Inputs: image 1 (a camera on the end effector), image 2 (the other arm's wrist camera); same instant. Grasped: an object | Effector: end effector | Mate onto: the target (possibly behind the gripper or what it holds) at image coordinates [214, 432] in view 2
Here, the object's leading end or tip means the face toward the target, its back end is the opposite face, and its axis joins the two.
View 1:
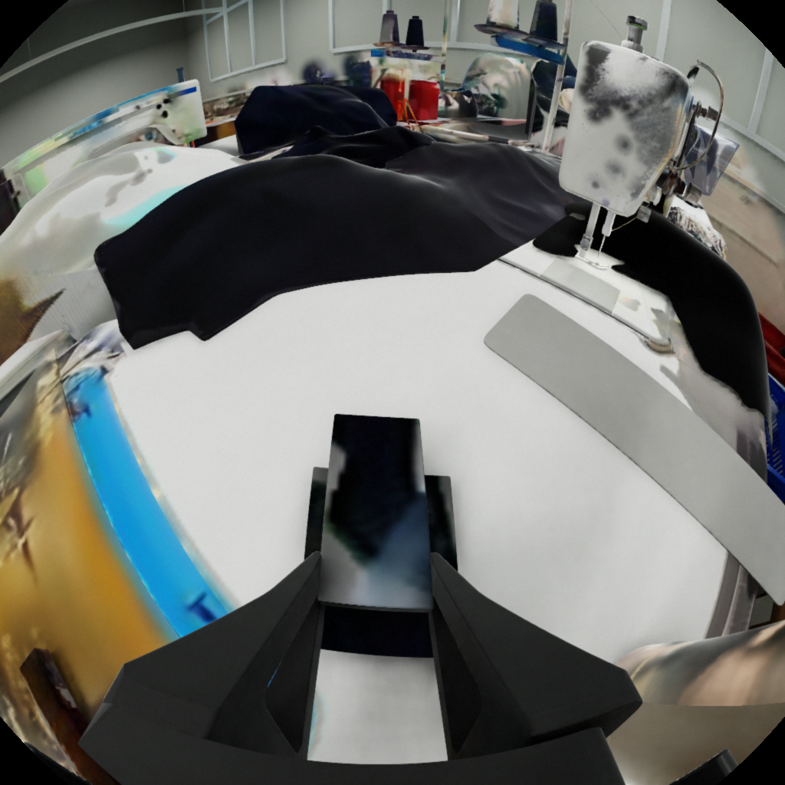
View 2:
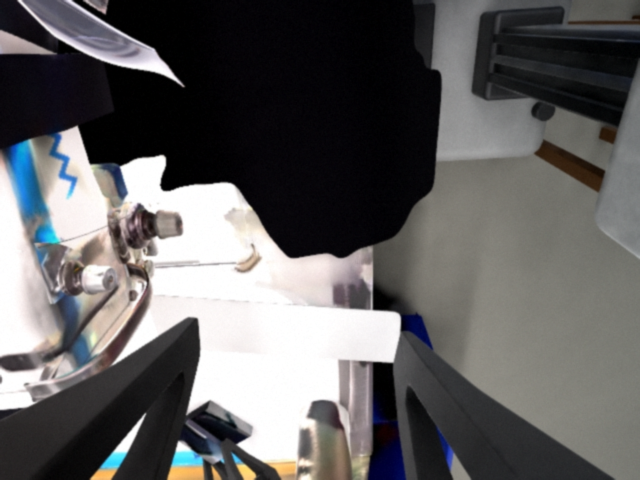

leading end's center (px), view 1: [376, 508]
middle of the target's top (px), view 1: [379, 559]
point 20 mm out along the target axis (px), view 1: [378, 547]
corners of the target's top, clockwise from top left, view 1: [313, 466], [451, 469], [461, 656], [294, 652]
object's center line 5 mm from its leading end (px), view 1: [375, 502]
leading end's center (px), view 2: [201, 439]
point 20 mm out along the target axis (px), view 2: [210, 446]
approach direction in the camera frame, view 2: [0.00, -0.48, 0.88]
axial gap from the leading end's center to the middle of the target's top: 16.7 mm
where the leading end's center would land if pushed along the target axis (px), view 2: [205, 427]
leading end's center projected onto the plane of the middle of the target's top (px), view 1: [377, 522]

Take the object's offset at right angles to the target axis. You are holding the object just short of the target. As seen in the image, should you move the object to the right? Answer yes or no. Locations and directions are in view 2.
Yes

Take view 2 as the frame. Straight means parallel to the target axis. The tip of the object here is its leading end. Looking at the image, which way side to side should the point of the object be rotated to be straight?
Left

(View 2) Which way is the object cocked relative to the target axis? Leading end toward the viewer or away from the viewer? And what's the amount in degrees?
3° away

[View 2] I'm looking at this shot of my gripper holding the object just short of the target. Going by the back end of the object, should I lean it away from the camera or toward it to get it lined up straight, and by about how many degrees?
Away from the camera, 3°

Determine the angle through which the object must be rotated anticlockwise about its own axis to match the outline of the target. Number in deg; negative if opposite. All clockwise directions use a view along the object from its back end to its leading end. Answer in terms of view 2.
-1

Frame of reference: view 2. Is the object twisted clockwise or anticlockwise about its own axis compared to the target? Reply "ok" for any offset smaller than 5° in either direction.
ok

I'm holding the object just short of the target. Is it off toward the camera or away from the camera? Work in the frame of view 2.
It's off toward the camera.
